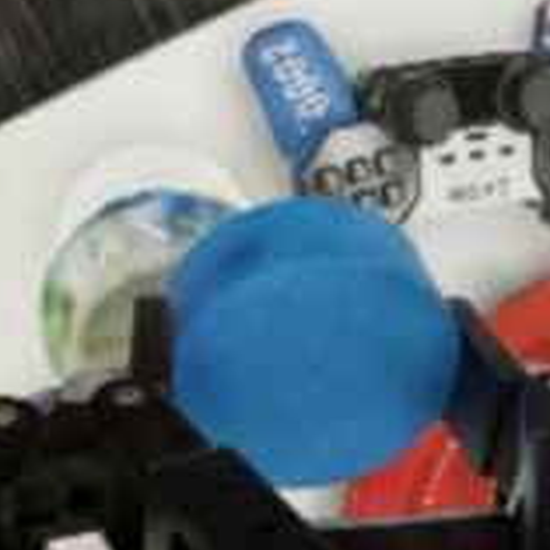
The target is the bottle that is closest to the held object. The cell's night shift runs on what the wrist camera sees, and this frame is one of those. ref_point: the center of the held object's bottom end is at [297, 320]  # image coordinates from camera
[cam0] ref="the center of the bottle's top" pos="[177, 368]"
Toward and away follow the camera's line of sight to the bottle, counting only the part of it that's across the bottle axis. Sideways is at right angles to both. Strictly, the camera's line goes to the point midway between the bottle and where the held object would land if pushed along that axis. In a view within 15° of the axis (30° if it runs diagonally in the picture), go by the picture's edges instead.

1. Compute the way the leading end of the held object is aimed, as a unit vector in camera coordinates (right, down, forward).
[-0.02, -0.49, 0.87]

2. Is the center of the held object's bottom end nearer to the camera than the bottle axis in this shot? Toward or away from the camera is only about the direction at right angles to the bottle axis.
yes

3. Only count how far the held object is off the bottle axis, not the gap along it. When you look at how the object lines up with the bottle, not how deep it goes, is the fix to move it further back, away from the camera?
Yes

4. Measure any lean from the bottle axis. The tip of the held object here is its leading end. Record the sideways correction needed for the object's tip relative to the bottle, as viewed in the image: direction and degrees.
Left, 7.0°

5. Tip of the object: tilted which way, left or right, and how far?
7.0° to the right

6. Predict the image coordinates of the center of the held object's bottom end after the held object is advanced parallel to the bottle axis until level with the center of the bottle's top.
[284, 298]

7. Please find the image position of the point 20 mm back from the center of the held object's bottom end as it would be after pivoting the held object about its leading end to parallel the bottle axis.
[319, 356]

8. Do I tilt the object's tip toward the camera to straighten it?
No.

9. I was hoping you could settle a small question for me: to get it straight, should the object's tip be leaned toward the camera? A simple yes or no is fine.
No

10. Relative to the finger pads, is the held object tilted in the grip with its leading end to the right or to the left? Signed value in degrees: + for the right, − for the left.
-0.1

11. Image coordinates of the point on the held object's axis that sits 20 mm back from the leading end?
[313, 381]
